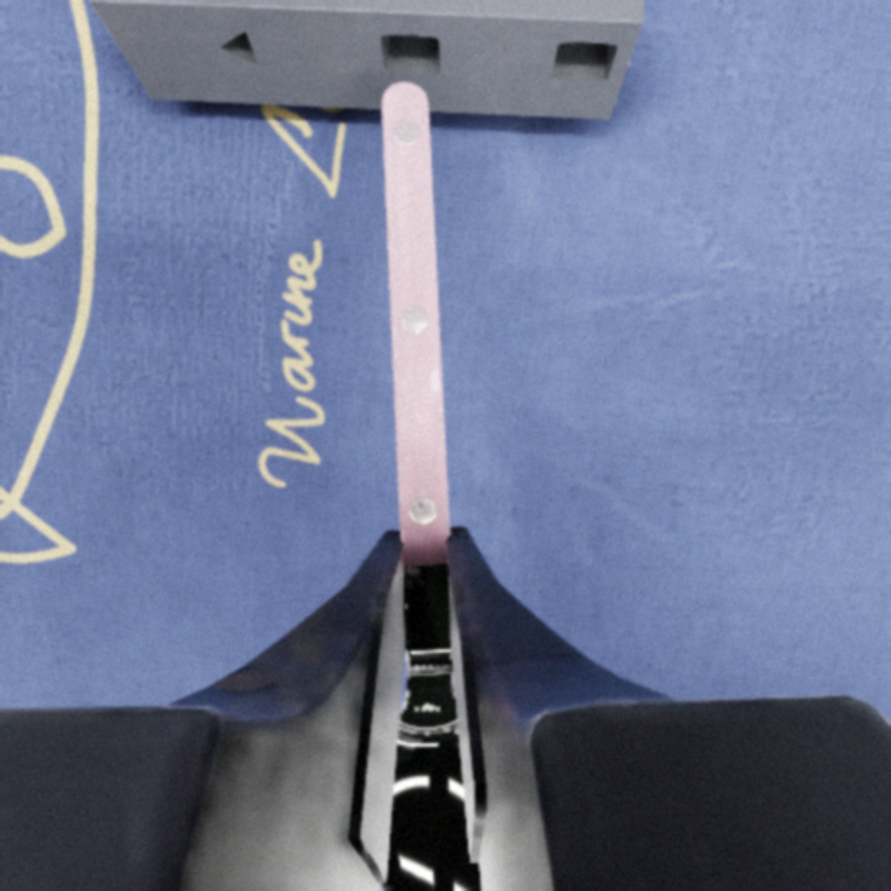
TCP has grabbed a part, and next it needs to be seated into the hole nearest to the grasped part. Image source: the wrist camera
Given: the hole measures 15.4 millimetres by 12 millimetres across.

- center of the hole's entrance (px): [411, 55]
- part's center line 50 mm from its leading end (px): [412, 287]
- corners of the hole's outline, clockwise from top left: [380, 34], [439, 36], [440, 75], [385, 72]
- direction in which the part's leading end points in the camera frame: [-0.05, -1.00, 0.06]
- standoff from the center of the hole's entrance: 19.4 mm
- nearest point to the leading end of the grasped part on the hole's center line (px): [405, 116]
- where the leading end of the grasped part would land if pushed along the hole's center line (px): [410, 26]
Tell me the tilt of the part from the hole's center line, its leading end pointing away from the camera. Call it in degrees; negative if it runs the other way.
-8
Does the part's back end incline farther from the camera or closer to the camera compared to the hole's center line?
farther
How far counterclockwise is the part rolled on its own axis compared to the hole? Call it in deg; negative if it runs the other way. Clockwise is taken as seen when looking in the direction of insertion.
-6
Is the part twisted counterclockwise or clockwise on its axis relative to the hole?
clockwise
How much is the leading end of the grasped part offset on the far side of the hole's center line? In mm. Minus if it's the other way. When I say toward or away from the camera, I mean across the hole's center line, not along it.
-8.4
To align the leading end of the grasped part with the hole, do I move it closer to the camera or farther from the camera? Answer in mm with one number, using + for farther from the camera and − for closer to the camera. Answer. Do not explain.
8.4
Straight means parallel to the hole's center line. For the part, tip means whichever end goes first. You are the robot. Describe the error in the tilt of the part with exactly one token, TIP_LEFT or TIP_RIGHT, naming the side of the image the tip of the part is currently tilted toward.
TIP_LEFT
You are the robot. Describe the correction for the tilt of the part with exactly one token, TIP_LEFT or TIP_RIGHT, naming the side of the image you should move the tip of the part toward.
TIP_RIGHT
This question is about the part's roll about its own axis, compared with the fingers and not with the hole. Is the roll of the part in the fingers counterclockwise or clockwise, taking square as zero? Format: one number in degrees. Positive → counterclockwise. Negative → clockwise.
-5
